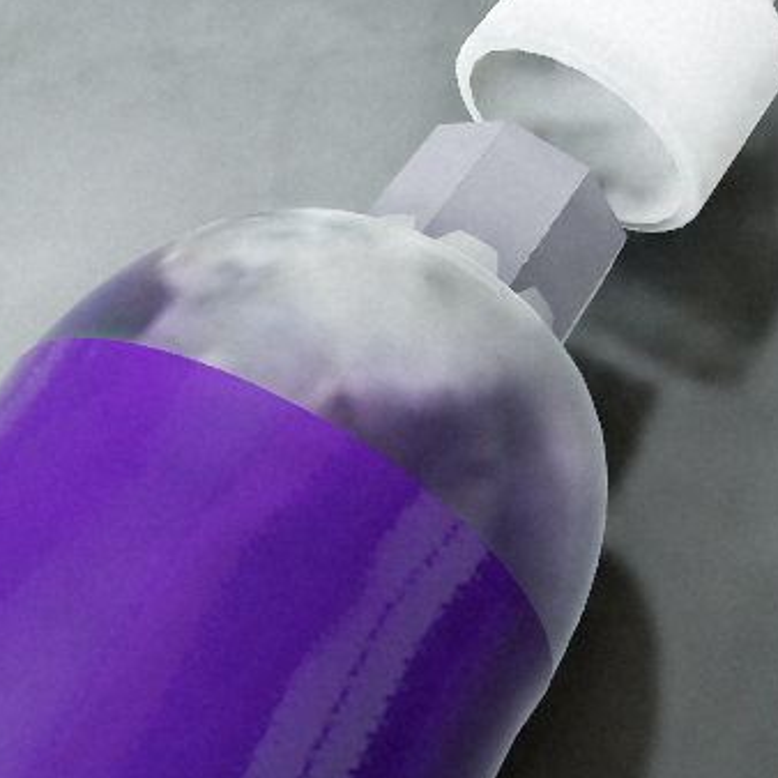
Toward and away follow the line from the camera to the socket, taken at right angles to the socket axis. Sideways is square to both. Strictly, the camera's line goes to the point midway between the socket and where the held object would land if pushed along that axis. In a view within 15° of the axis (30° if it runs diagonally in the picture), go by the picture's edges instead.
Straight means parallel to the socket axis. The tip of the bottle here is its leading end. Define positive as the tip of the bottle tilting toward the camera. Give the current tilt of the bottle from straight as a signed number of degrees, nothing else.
-11
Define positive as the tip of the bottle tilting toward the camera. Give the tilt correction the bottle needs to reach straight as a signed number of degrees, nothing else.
11
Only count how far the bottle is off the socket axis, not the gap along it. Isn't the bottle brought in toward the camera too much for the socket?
No
